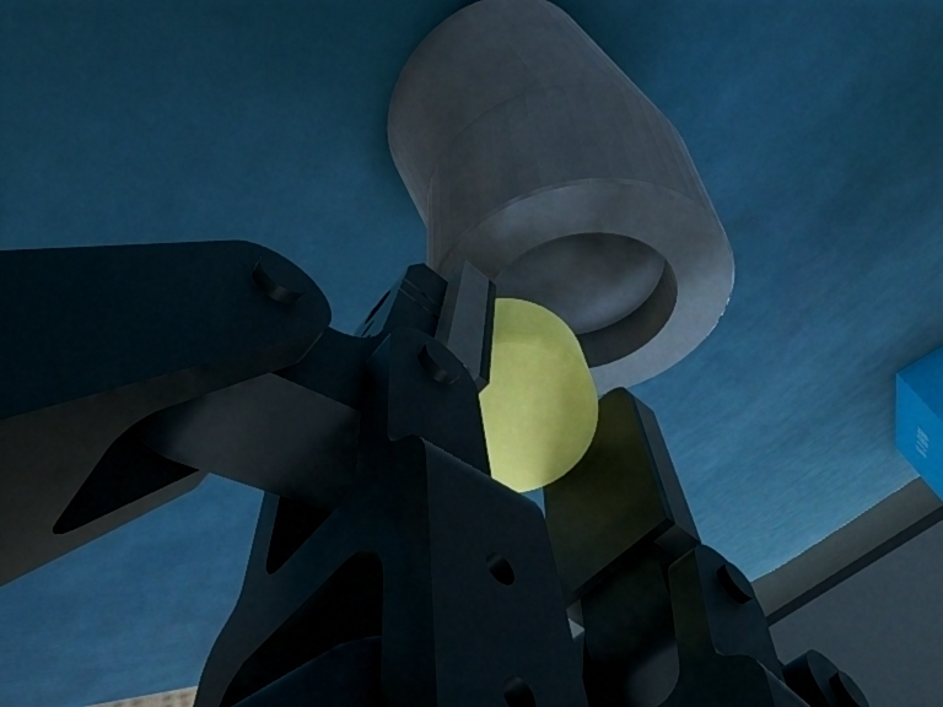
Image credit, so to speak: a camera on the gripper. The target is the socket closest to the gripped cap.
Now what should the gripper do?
Swing the gripped cap's back end 2 degrees left and 27 degrees away from the camera, pivoting on its leading end. Move the gripped cap 16.2 mm right and 4.8 mm towards the camera. Then push it straight in.
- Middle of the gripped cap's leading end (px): (502, 376)
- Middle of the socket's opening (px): (579, 308)
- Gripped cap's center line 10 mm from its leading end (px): (505, 399)
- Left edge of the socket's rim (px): (484, 323)
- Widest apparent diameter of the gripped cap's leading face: 164 px
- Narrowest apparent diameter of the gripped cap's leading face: 150 px
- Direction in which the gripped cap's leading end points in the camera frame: [0.00, -0.37, 0.93]
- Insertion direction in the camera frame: [-0.05, -0.75, 0.66]
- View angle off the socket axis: 46 degrees
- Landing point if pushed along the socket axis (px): (499, 338)
